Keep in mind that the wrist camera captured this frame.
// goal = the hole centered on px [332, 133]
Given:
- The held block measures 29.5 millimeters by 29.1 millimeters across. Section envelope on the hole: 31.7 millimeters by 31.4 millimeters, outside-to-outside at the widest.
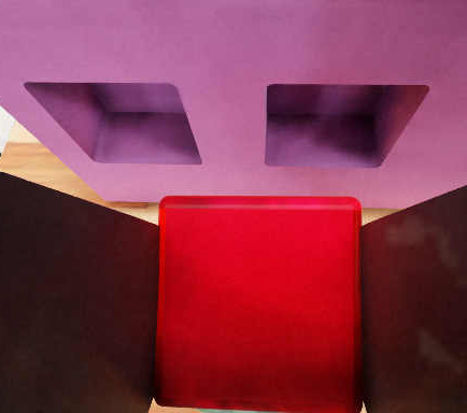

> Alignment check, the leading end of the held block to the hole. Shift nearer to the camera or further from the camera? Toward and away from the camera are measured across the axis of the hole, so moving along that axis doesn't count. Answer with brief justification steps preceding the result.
Leading end at (261, 202), hole at (332, 133)
Gap along the axis ≈ 21.9 mm
Pushed straight in, it lands at (264, 105)
Its miss has a component of 31.6 px nearer to the camera
Scale that way ≈ 2.81 px/mm
Offset = 31.6 / 2.81 = 11.2 mm
Answer: Further
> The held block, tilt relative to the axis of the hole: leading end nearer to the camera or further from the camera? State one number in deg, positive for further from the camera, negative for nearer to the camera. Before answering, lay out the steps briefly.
If it were straight, the held block would be seen about 67° from end-on
It's seen about 86° from end-on
Its rear end leans 86 - 67 = 19° further from the camera, so its leading end points nearer to the camera
Answer: -19
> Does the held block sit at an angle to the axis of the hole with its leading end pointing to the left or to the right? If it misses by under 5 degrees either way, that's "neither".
neither
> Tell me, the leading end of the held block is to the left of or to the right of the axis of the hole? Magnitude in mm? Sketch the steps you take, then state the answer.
Leading end at (261, 202), hole at (332, 133)
Gap along the axis ≈ 21.9 mm
Pushed straight in, it lands at (264, 105)
Its miss has a component of 66.8 px to the left
Scale that way ≈ 4.58 px/mm
Offset = 66.8 / 4.58 = 14.6 mm
Answer: Left, 14.6 mm
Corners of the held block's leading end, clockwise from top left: (155, 193), (364, 195), (328, 207), (200, 206)
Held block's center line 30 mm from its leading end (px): (259, 369)
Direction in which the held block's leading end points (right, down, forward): [0.01, -1.00, 0.06]
